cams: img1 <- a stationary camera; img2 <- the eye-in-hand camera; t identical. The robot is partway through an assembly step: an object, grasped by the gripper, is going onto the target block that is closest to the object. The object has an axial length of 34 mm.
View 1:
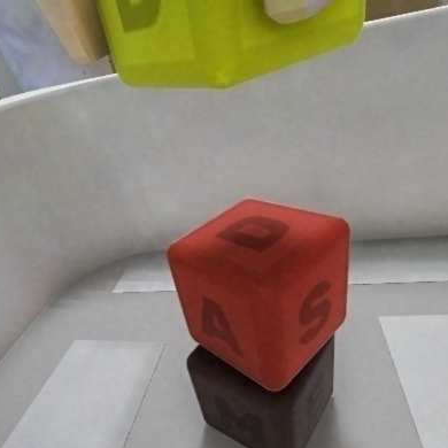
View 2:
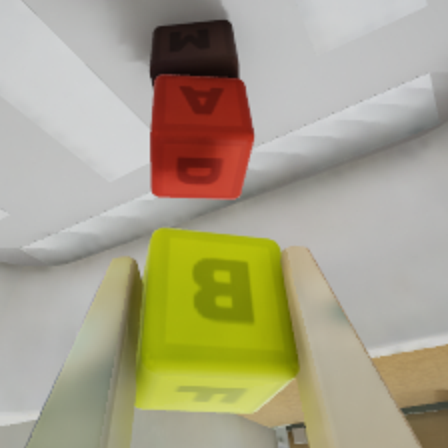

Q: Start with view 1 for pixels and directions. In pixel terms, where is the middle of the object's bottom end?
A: [234, 69]
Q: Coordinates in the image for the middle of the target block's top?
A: [253, 230]
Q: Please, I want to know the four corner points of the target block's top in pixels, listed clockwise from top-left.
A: [163, 244], [247, 194], [350, 215], [263, 287]
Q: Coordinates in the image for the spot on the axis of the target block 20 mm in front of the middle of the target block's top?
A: [243, 148]
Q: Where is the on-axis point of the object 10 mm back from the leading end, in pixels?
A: [226, 3]
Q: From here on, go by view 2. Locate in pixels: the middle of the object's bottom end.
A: [205, 262]
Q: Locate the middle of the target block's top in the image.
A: [199, 171]
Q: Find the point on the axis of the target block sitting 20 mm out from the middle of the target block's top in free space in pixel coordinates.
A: [201, 218]
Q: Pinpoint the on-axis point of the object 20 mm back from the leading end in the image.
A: [207, 332]
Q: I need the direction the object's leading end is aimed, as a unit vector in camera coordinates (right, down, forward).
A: [-0.01, -0.72, 0.70]
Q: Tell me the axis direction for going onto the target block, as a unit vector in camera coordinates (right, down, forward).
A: [-0.03, -0.73, 0.69]
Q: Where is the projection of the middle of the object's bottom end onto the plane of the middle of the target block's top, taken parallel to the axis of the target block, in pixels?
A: [201, 173]
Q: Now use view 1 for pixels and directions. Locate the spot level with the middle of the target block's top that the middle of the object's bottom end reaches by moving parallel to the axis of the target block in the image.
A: [254, 228]
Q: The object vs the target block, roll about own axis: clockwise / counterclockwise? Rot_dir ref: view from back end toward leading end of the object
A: Clockwise
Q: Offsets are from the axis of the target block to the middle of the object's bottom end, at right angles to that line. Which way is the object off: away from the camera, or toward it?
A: away
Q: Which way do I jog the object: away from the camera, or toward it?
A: toward
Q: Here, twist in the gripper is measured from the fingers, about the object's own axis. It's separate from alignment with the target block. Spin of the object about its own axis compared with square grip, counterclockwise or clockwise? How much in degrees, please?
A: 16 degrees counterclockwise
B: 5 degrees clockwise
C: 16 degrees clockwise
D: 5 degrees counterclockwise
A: C
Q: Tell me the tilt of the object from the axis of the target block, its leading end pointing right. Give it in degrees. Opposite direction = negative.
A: 0
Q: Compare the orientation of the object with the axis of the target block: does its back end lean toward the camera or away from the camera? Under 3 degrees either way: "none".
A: none
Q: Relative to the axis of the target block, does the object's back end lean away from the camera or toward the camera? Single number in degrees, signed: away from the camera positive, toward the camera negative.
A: -1
